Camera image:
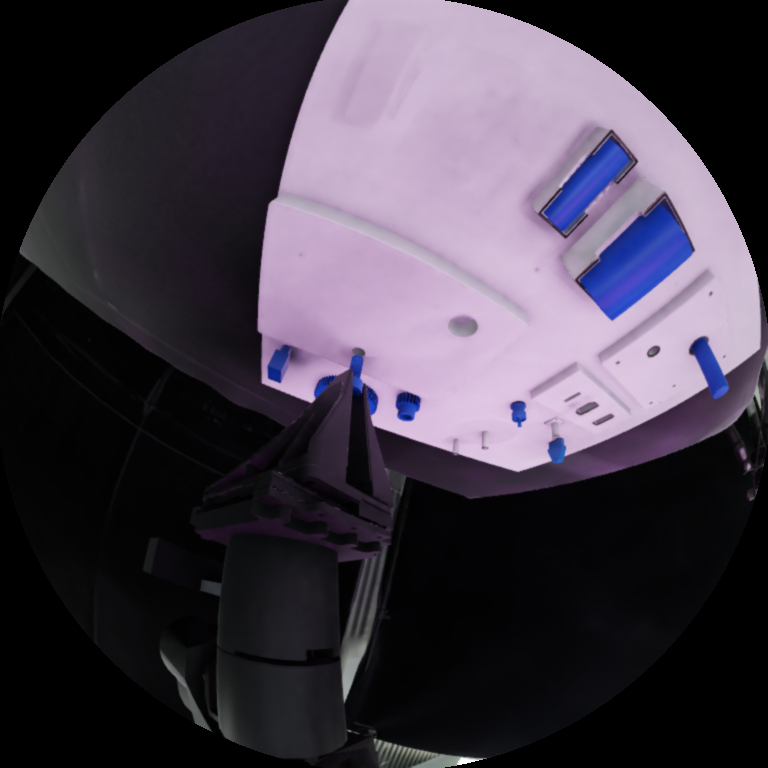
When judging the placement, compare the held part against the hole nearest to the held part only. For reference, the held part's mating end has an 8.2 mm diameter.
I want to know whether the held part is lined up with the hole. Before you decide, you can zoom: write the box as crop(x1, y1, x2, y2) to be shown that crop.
crop(310, 310, 410, 410)
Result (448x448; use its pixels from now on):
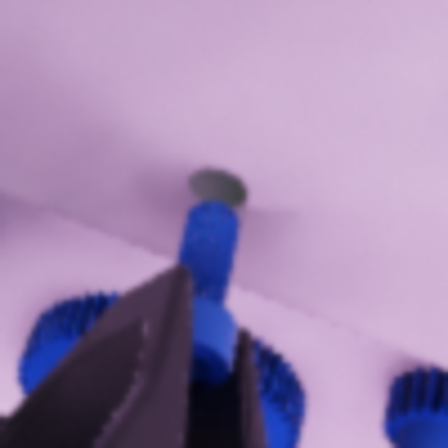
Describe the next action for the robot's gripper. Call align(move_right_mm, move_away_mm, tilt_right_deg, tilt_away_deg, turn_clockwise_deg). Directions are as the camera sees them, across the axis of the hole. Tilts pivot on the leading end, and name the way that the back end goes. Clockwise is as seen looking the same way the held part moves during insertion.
align(-0.9, -3.0, -5, 6, 0)
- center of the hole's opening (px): (217, 189)
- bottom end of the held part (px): (213, 219)
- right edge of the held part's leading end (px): (239, 226)
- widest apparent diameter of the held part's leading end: 53 px
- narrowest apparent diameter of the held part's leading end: 36 px
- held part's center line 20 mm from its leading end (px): (194, 322)
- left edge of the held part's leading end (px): (187, 213)
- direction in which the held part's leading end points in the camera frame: [0.08, -0.79, 0.61]
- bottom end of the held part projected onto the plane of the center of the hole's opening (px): (219, 202)
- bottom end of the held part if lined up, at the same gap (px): (211, 206)
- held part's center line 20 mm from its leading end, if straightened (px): (180, 326)
